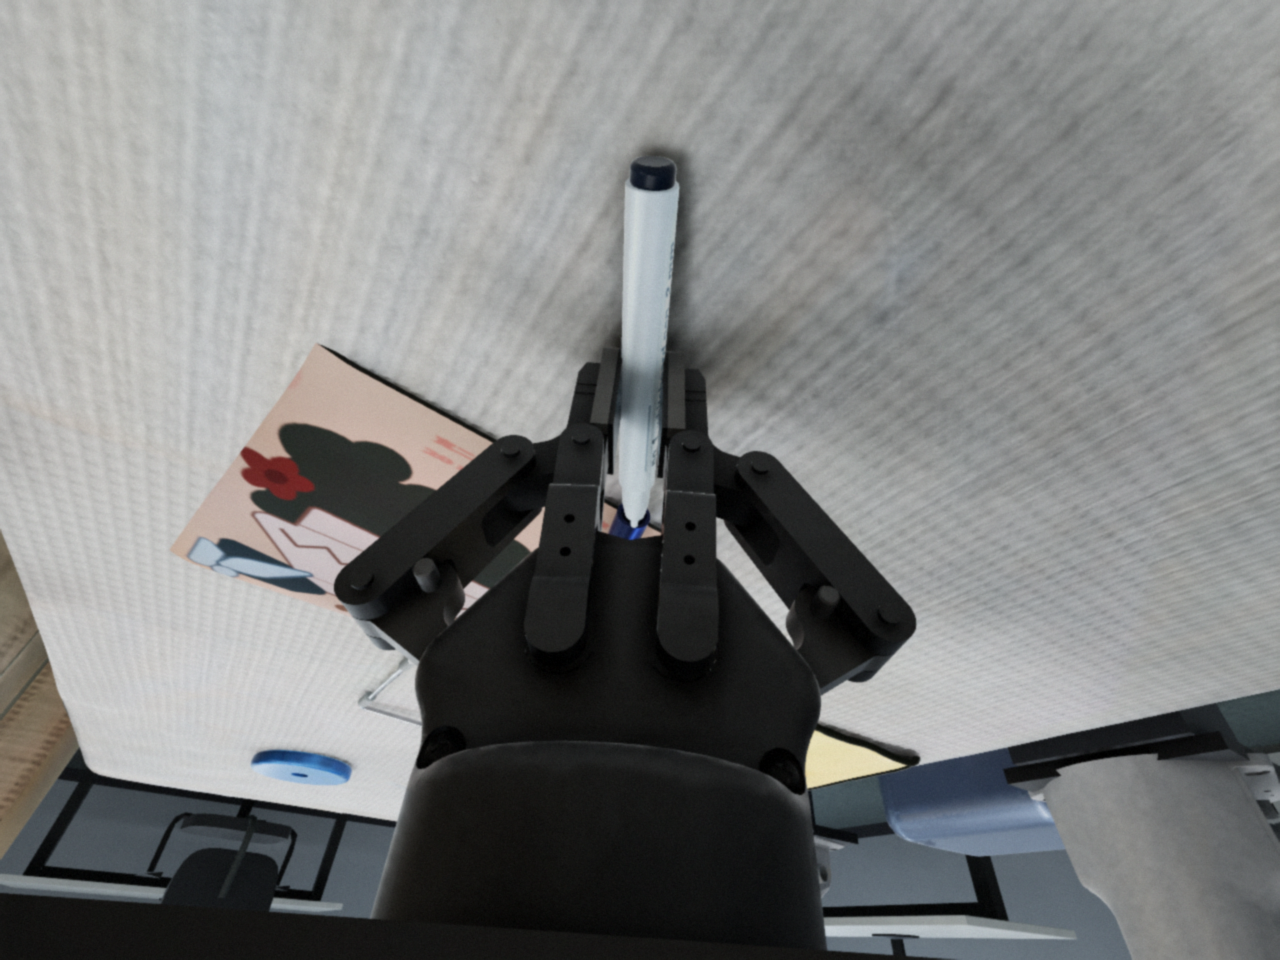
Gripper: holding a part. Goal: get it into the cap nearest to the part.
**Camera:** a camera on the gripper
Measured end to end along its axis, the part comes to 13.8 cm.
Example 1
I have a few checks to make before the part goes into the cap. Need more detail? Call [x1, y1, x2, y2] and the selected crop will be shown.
[580, 470, 680, 570]
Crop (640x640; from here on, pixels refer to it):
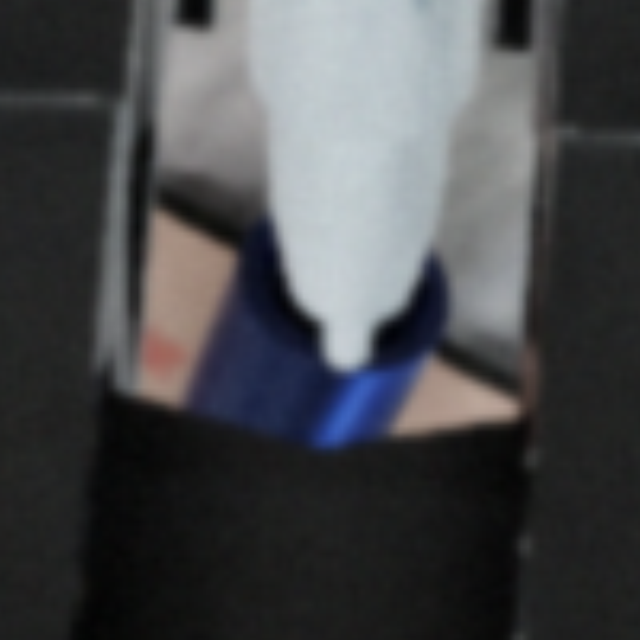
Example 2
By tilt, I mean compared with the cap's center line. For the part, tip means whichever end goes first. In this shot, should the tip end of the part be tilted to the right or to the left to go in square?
It should be tilted to the left.
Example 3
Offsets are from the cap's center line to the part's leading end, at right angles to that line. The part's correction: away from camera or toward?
Away from the camera.
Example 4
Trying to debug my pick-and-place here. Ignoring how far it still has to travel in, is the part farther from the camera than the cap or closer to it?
Closer
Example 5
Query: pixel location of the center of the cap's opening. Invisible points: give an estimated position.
(346, 279)
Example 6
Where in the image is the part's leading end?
(347, 352)
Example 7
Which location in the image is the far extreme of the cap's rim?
(374, 220)
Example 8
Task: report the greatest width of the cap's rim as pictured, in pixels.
173 px
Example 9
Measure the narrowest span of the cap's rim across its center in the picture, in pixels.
132 px
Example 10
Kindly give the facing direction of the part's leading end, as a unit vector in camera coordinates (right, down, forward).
[-0.04, 0.71, 0.71]
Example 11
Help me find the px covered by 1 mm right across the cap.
14.9
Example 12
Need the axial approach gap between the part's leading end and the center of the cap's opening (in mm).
3.1 mm
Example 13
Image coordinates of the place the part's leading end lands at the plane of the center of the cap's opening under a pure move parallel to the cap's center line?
(334, 378)
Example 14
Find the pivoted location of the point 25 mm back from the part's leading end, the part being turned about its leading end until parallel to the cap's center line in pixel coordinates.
(457, 115)
